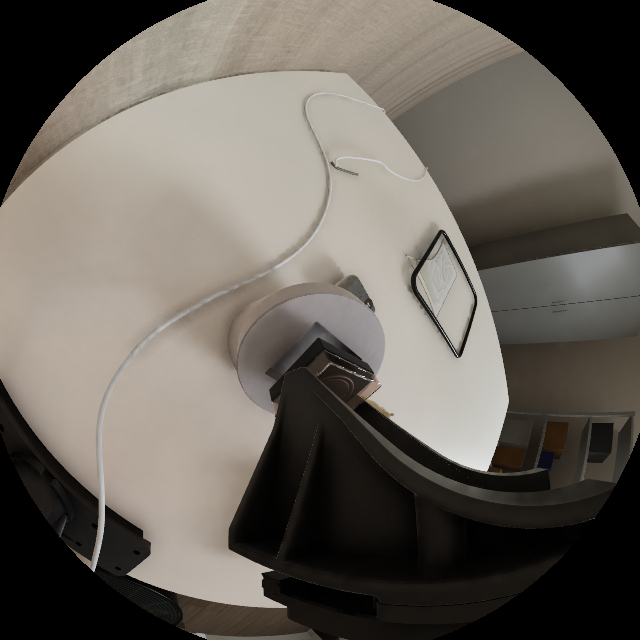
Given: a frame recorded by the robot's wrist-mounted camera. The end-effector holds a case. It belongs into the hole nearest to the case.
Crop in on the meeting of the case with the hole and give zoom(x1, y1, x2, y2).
zoom(190, 260, 390, 460)
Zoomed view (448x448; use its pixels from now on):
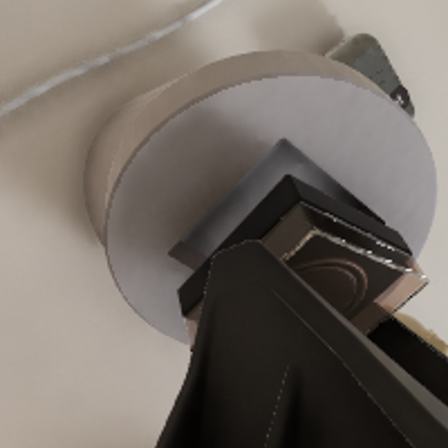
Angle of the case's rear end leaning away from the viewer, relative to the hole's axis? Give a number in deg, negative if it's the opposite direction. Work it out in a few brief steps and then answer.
If it were straight, the case would be seen about 43° from end-on
It's seen about 52° from end-on
Its rear end leans 52 - 43 = 9° away from the viewer, so its leading end points toward the viewer
Answer: 9
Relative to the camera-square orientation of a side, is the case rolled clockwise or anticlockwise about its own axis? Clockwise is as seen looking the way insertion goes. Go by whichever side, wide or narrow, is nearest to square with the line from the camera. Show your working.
Across its leading end, its midline runs from [240, 310] to [349, 204]
Square to the camera, that would run from [214, 292] to [368, 228]
So it's rolled about 33° anticlockwise
Answer: Anticlockwise
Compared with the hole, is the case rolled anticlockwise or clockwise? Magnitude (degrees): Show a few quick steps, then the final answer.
Across its leading end, its midline runs from [240, 310] to [349, 204]
Matched to the hole, that would run from [234, 307] to [355, 208]
So it's rolled about 6° anticlockwise
Answer: Anticlockwise, 6°
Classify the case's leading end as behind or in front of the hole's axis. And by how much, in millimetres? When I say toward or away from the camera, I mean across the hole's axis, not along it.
In front, 1.8 mm
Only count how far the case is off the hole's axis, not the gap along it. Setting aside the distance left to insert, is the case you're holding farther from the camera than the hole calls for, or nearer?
Nearer
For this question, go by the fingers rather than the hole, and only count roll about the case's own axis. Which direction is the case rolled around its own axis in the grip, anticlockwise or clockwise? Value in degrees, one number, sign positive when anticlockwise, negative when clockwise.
6
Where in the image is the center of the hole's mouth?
[282, 239]
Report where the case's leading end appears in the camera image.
[291, 261]
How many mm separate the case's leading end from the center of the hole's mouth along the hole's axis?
11.2 mm
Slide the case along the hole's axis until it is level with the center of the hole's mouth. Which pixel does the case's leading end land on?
[280, 234]
